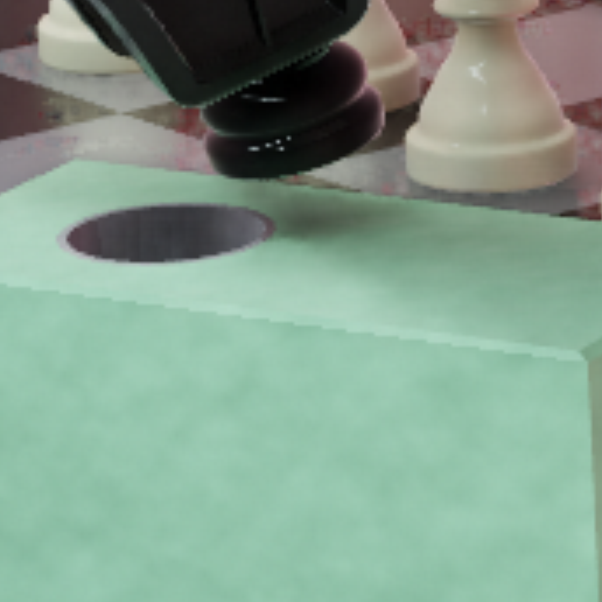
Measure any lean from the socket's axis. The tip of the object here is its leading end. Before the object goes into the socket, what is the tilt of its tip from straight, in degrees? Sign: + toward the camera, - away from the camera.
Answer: -4°
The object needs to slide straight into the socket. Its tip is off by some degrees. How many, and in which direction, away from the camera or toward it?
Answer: 4 degrees, away from the camera.
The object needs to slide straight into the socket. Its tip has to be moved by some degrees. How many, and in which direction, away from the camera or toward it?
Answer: 4 degrees, toward the camera.
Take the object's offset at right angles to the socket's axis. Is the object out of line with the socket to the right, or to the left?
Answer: right
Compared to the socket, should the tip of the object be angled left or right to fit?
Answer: Left.
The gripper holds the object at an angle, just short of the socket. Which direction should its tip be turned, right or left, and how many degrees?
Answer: Left, 12 degrees
